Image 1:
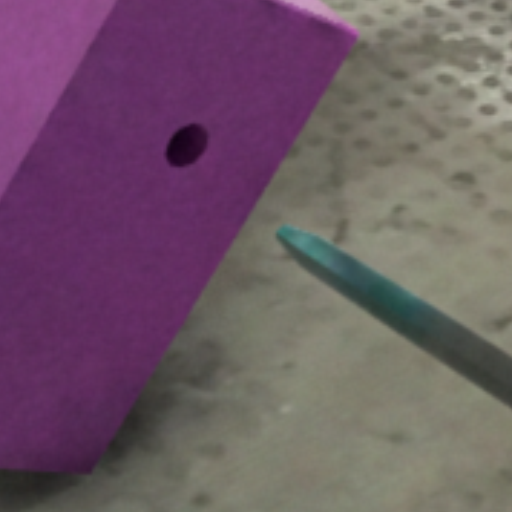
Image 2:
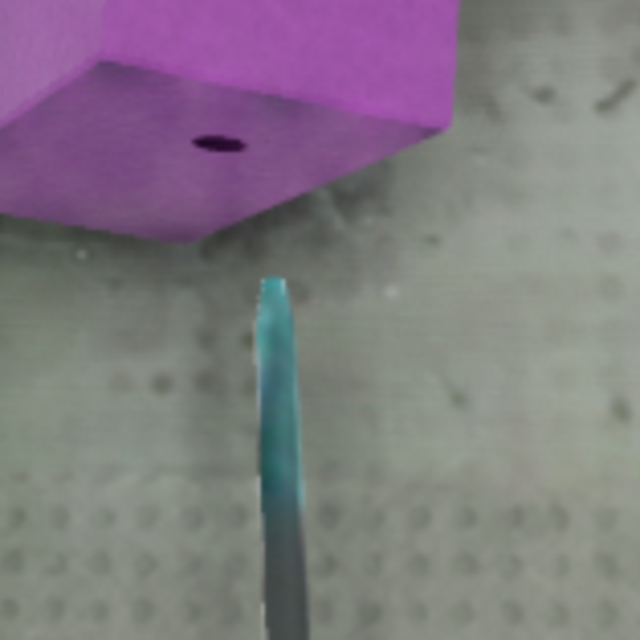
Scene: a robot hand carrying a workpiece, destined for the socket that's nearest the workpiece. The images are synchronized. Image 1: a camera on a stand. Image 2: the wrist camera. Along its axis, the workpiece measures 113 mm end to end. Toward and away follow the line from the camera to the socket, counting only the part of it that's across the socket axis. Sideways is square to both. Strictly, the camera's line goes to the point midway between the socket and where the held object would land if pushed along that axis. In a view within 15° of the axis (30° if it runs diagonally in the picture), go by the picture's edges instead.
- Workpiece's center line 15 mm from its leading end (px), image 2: x=279, y=448
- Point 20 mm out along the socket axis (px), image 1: x=302, y=258
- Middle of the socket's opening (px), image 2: x=219, y=144
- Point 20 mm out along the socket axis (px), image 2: x=201, y=374
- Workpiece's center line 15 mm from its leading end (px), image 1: x=389, y=302
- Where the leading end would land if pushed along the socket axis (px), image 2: x=281, y=163
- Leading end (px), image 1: x=282, y=233
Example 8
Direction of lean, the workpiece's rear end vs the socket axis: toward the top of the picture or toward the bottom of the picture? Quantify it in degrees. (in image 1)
9° up
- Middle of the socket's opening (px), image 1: x=187, y=145
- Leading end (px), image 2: x=273, y=280
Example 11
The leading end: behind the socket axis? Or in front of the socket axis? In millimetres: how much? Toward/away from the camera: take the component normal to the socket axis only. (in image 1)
7 mm behind
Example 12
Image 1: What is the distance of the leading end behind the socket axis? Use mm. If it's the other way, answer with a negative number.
7
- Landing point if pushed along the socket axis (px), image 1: x=224, y=176
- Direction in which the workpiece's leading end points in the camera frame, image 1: [-0.73, -0.37, 0.57]
